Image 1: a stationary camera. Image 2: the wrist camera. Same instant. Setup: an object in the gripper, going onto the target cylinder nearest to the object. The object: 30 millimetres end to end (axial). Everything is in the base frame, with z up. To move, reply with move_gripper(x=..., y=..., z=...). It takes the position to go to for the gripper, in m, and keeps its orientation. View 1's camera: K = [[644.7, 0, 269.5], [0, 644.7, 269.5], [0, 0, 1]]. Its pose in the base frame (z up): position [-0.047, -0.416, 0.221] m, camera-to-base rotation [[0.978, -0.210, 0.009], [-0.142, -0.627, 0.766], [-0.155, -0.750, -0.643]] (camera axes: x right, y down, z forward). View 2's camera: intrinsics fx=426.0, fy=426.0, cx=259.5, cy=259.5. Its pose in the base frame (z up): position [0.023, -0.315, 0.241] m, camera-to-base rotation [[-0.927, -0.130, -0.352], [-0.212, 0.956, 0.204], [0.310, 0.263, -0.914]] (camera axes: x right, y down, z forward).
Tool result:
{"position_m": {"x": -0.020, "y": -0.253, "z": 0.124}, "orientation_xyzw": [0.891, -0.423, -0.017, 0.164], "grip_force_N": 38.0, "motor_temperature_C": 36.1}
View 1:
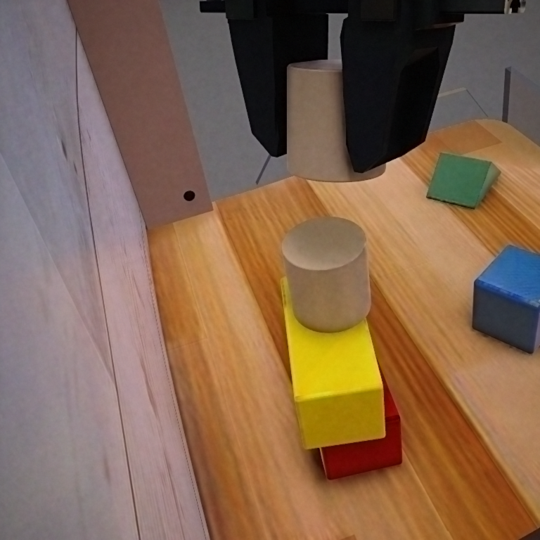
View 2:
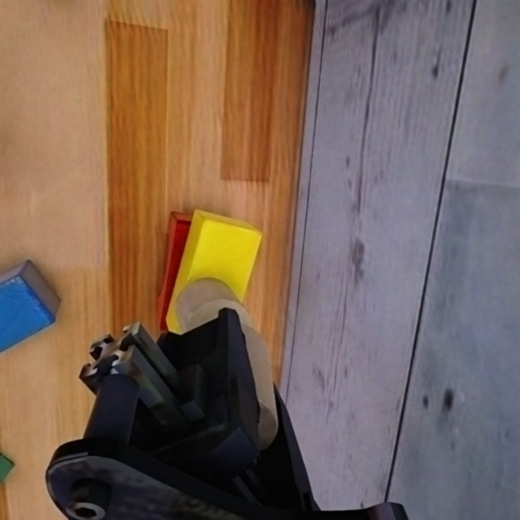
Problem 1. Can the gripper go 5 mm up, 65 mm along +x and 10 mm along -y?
move_gripper(x=0.045, y=-0.263, z=0.129)
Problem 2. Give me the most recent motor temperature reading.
36.1 C
